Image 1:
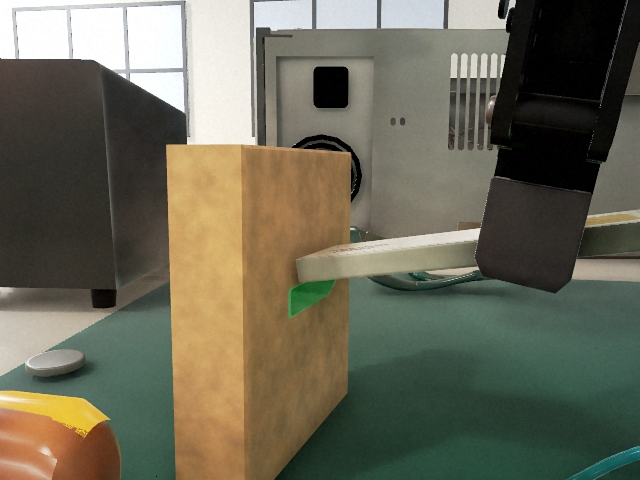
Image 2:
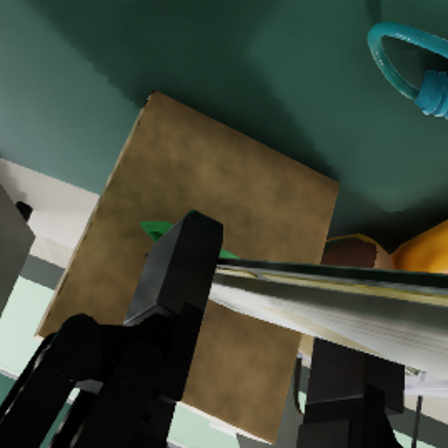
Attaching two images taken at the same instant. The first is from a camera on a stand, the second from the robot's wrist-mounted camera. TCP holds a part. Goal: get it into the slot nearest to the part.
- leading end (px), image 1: [321, 261]
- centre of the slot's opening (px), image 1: [314, 290]
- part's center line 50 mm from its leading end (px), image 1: [517, 240]
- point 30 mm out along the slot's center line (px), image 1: [423, 300]
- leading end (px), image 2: [192, 278]
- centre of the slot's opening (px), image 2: [194, 249]
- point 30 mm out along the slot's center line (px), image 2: [233, 228]
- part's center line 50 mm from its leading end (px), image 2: [264, 293]
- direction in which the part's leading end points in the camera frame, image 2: [-0.23, 0.23, 0.94]
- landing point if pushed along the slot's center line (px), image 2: [189, 279]
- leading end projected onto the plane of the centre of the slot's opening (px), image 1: [312, 260]

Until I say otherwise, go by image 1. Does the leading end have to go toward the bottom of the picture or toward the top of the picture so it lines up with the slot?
down

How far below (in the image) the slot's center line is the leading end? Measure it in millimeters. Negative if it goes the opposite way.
-8

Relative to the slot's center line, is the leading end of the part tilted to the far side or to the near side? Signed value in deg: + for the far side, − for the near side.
4

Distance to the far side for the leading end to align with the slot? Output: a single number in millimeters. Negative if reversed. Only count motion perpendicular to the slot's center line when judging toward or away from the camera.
4

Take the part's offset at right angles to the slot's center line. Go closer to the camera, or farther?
Farther.

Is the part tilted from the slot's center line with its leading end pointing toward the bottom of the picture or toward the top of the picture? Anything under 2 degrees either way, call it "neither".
down
